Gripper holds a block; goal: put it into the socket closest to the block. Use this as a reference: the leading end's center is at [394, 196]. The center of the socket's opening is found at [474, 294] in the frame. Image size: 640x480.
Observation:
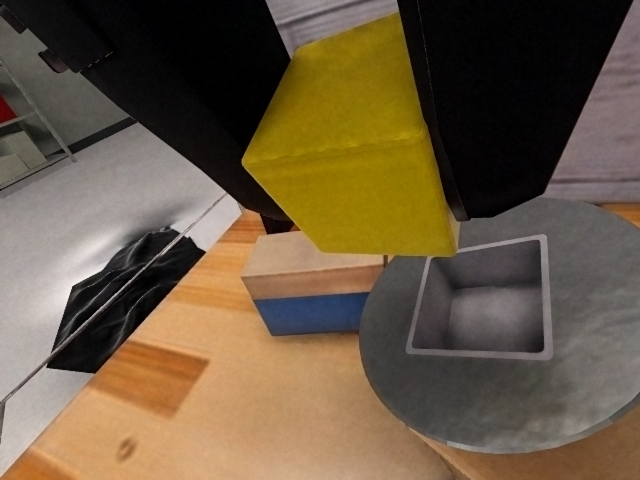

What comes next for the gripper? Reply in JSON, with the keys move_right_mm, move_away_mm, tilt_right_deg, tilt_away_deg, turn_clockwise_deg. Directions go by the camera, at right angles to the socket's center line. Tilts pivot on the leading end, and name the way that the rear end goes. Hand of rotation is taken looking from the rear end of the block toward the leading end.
{"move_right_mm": 2.2, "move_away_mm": 0.2, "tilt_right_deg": -8, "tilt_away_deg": 21, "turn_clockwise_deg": -2}
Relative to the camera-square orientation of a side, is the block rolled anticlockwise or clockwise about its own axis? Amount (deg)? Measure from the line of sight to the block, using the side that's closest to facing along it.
Clockwise, 28°
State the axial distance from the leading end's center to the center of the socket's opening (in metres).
0.037 m
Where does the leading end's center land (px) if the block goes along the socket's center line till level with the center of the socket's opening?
[467, 298]
